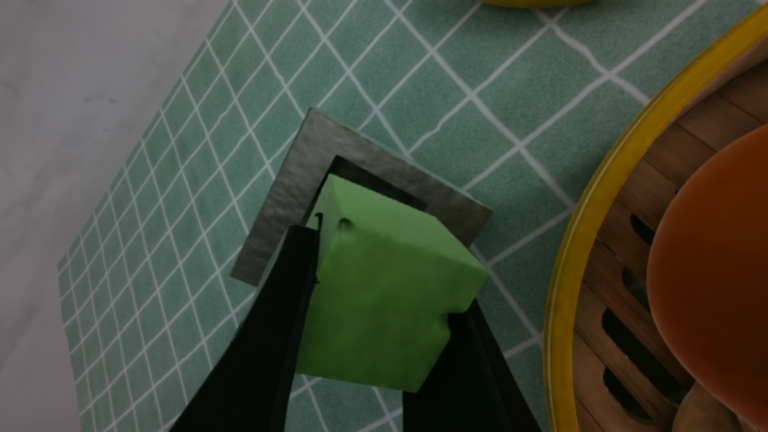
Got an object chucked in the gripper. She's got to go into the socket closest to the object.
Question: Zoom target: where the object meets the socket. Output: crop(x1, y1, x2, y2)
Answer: crop(200, 60, 470, 330)
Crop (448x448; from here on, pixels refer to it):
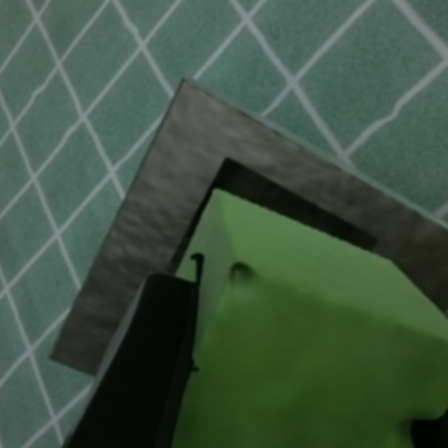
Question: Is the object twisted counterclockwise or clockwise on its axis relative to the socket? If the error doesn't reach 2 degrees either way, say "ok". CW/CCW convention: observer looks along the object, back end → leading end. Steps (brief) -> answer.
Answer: Across its leading end, its midline runs from [171, 281] to [349, 340]
Matched to the socket, that would run from [174, 275] to [346, 345]
So it's rolled about 4° counterclockwise
Answer: Counterclockwise
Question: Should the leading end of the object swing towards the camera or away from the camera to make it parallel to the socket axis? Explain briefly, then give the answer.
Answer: Leading end at [266, 313]
30 mm back along its center line: [310, 425]
If it were straight, that would be at [279, 415]
The difference has a component of 15.7 px away from the camera
At about 6.94 px/mm, that's 15.7 / 6.94 = 2.3 mm
Its back end leans asin(2.3 / 30) = 4° that way, so its leading end points towards the camera
Answer: Away
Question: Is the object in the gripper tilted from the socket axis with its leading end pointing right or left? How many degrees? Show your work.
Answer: Leading end at [266, 313]
30 mm back along its center line: [310, 425]
If it were straight, that would be at [279, 415]
The difference has a component of 28.7 px right
At about 8.23 px/mm, that's 28.7 / 8.23 = 3.5 mm
Its back end leans asin(3.5 / 30) = 7° that way, so its leading end points left
Answer: 7 degrees left
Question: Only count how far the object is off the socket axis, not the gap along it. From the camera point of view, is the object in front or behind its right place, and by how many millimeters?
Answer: In front, 1.6 mm
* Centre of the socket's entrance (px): [264, 274]
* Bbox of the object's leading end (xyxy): [133, 185, 393, 414]
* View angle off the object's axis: 29 degrees
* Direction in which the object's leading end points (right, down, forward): [-0.24, -0.37, 0.90]
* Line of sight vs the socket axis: 20 degrees
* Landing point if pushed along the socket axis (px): [260, 267]
